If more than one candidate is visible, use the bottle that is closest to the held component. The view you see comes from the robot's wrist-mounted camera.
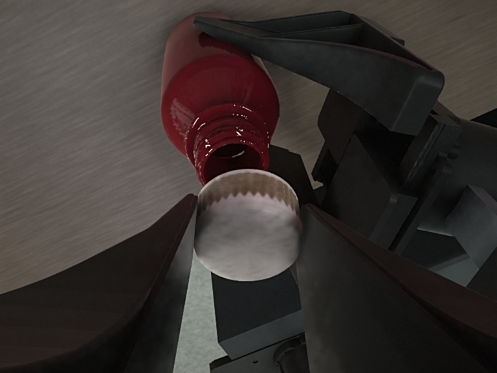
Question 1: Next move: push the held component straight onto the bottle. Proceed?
No. Tilt the held component's tail end 7 degrees right and 4 degrees closer to the camera, pivoting on its leading end. Move the held component 1.0 mm left and 4.0 mm farther from the camera. Then guide it straight on.
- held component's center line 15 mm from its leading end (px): (248, 248)
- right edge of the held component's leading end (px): (298, 202)
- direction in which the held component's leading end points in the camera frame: [-0.03, -0.63, 0.78]
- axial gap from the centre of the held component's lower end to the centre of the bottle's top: 29.0 mm
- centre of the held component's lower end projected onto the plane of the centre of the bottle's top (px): (235, 160)
